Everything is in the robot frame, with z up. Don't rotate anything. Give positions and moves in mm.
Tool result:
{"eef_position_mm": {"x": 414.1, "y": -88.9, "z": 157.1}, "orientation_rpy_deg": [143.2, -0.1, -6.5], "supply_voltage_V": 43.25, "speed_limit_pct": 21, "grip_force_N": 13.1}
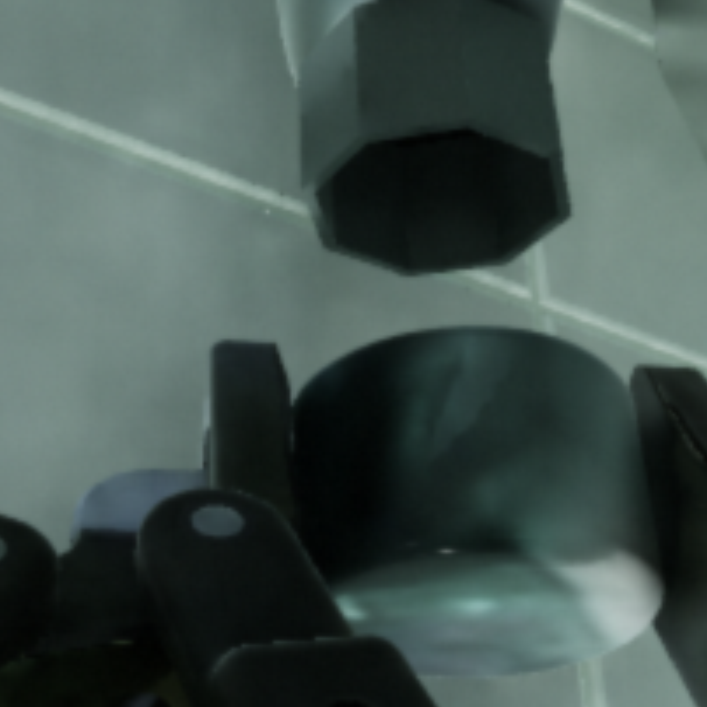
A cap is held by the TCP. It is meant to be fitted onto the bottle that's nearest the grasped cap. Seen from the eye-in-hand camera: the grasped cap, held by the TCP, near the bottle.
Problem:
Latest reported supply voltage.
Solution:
43.25 V
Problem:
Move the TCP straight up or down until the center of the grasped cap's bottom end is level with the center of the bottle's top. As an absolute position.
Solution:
{"x": 414.1, "y": -88.9, "z": 132.6}
